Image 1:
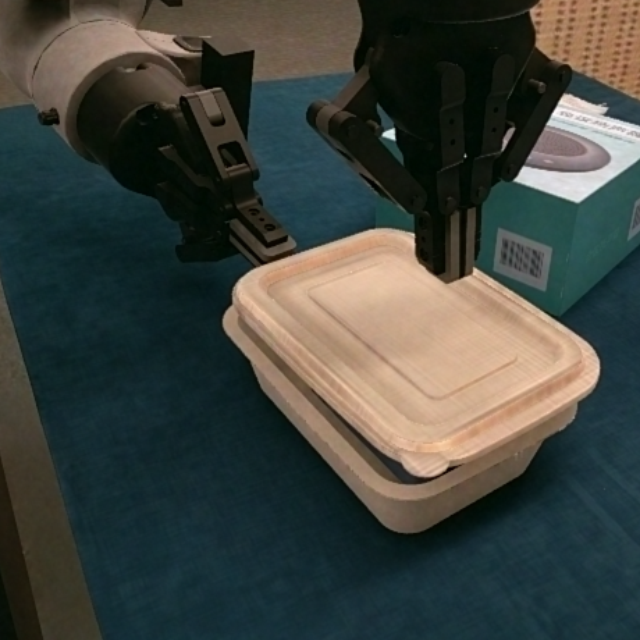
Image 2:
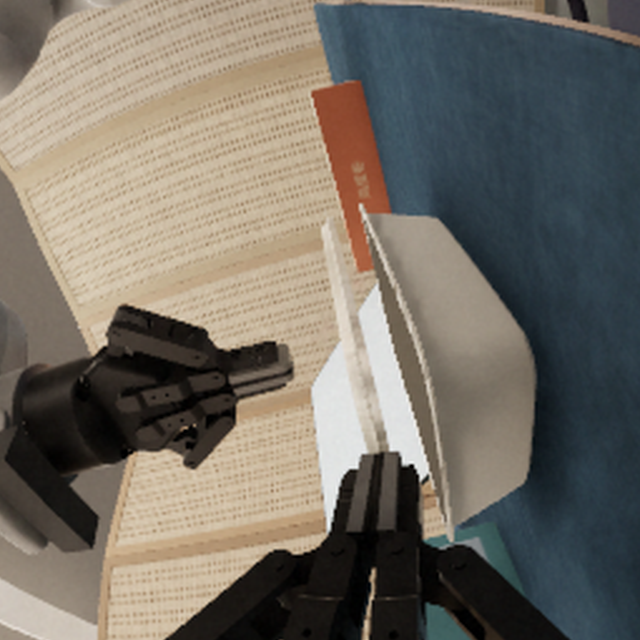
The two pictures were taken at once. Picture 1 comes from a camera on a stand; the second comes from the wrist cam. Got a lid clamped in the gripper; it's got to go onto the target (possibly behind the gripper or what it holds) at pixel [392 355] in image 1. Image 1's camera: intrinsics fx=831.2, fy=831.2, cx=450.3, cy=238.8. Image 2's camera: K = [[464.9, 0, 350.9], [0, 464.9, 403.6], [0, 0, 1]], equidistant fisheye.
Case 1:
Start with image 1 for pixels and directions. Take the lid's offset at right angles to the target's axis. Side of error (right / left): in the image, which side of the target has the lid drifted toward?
Right
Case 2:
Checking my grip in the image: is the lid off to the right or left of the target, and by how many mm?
Right, 7.0 mm
